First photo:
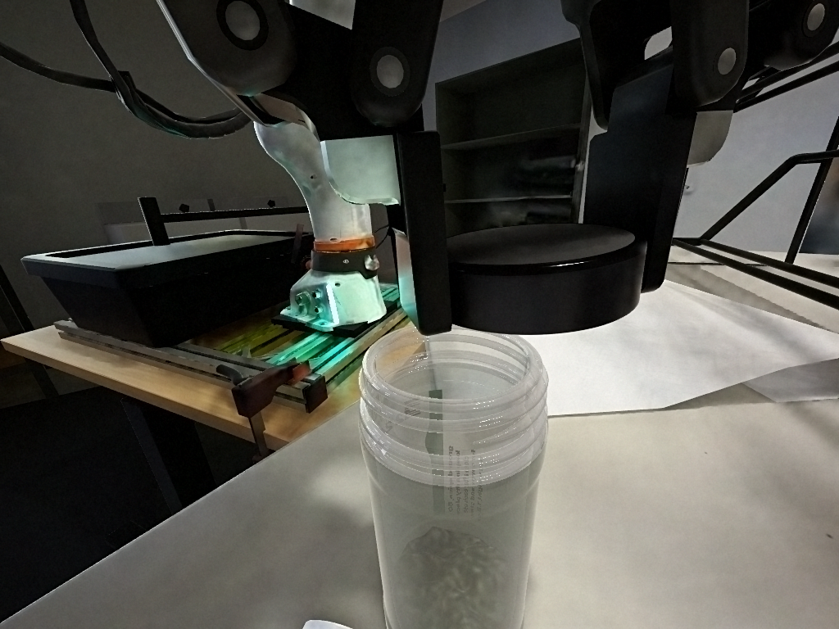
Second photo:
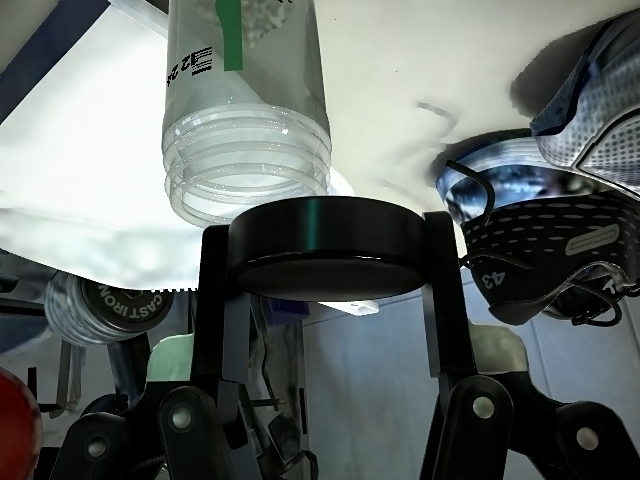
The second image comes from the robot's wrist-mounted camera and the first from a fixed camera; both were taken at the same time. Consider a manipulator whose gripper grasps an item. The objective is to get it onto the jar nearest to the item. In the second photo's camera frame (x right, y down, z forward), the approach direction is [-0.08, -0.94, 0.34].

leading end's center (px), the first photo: [521, 291]
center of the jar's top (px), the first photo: [449, 351]
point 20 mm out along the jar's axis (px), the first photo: [449, 271]
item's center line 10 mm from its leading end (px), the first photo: [521, 252]
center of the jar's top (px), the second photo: [250, 207]
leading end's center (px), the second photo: [327, 234]
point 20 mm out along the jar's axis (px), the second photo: [253, 277]
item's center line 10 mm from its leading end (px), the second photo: [328, 272]
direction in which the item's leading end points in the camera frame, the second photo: [0.00, -0.95, 0.32]
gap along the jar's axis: 12.0 mm
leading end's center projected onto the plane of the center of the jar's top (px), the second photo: [324, 192]
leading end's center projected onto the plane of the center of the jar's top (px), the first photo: [518, 333]

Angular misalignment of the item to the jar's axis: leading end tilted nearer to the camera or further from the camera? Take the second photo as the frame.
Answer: nearer

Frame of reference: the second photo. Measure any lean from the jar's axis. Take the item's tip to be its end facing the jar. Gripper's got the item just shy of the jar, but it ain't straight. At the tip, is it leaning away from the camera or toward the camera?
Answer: Toward

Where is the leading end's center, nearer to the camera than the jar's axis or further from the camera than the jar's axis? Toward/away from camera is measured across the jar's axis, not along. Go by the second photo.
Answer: nearer

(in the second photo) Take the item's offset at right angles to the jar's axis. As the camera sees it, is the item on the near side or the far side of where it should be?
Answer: the near side

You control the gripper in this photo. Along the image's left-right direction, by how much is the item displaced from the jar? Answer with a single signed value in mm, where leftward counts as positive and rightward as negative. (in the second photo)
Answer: -20.0 mm

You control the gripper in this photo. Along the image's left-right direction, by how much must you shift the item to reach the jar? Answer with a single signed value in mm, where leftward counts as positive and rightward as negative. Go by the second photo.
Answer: +20.0 mm

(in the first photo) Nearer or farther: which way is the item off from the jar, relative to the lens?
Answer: Farther

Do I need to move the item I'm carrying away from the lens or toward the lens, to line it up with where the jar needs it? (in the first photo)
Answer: I need to move it toward the lens.
